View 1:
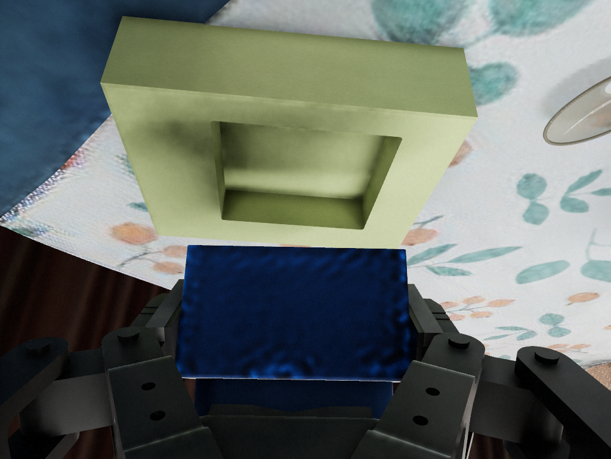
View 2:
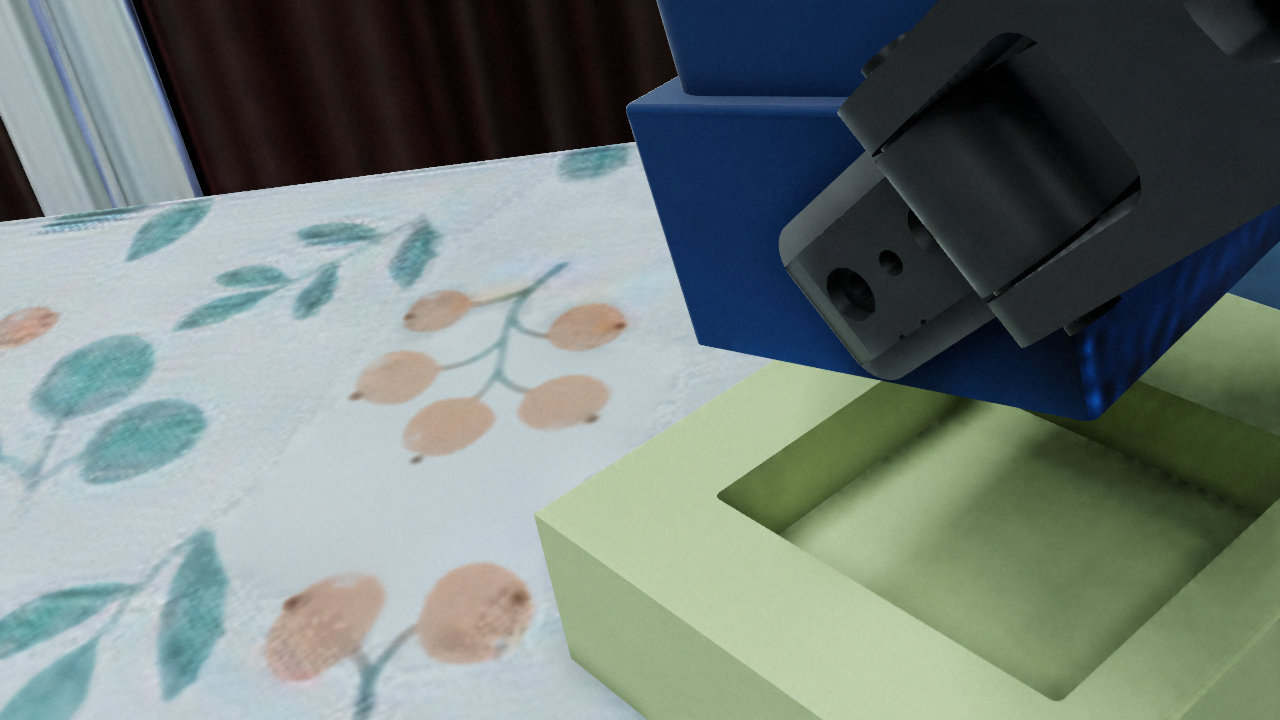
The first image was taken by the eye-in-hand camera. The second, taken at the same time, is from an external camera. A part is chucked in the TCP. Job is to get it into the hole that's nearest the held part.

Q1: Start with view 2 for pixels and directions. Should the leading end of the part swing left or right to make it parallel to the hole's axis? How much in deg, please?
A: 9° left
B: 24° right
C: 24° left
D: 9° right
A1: A

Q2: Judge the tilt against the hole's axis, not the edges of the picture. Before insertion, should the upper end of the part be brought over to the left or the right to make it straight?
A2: right

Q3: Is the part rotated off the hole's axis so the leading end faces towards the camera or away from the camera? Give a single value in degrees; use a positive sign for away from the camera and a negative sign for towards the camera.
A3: -5

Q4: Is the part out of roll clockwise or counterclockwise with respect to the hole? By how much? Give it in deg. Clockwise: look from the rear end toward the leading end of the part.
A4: 5° counterclockwise

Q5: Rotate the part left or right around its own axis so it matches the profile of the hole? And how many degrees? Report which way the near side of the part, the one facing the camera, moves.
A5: 5° left
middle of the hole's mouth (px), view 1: x=299, y=184
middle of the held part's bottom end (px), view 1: x=297, y=272
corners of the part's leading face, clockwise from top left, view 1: x=186, y=244, x=406, y=249, x=373, y=292, x=221, y=289
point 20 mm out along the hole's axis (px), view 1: x=297, y=228
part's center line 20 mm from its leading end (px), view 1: x=296, y=330
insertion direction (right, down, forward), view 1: [0.02, -0.87, 0.49]
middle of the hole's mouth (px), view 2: x=1009, y=476
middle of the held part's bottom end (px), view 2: x=1007, y=263
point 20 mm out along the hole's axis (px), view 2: x=1007, y=368
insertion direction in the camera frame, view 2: [0.16, 0.82, 0.55]
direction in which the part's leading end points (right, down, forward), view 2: [0.29, 0.86, 0.42]
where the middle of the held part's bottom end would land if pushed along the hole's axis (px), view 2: x=1010, y=478
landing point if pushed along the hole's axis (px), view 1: x=300, y=183

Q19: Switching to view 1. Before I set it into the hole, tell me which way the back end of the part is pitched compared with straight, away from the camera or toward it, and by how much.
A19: Away from the camera by 10°
